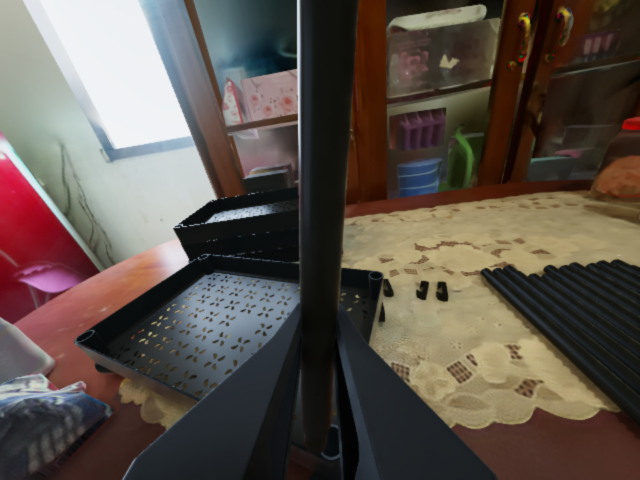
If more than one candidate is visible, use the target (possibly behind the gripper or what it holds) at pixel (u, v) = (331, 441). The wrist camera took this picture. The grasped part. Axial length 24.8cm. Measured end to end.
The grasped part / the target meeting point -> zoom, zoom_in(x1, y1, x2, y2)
zoom_in(240, 370, 350, 480)
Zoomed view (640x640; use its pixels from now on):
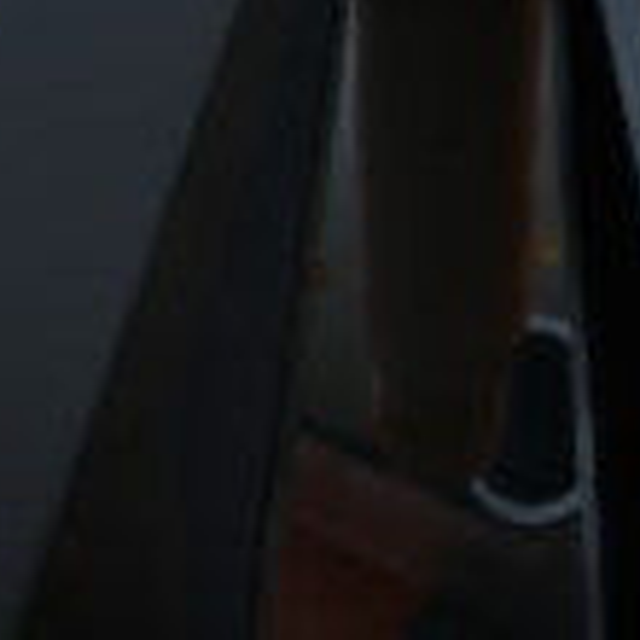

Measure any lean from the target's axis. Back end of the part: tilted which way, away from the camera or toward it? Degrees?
Away from the camera, 2.6°

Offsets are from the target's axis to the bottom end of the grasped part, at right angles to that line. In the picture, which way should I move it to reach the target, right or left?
right

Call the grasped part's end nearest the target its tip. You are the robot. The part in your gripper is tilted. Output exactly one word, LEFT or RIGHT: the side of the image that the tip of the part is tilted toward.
LEFT

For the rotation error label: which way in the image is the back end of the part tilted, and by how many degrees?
Right, 11.0°

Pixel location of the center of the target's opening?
(532, 413)

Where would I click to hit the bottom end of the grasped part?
(440, 411)

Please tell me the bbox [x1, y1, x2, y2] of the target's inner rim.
[466, 333, 598, 502]

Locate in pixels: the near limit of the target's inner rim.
(557, 496)

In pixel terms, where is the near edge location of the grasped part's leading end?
(461, 491)

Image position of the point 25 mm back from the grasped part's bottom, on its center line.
(444, 249)

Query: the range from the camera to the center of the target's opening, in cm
18.2 cm

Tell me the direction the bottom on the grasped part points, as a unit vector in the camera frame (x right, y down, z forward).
[-0.02, 0.93, 0.36]

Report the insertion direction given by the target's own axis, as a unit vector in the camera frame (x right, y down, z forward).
[0.14, 0.88, 0.45]

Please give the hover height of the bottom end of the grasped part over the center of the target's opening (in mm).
7

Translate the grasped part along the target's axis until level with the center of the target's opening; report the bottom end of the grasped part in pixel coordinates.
(450, 443)
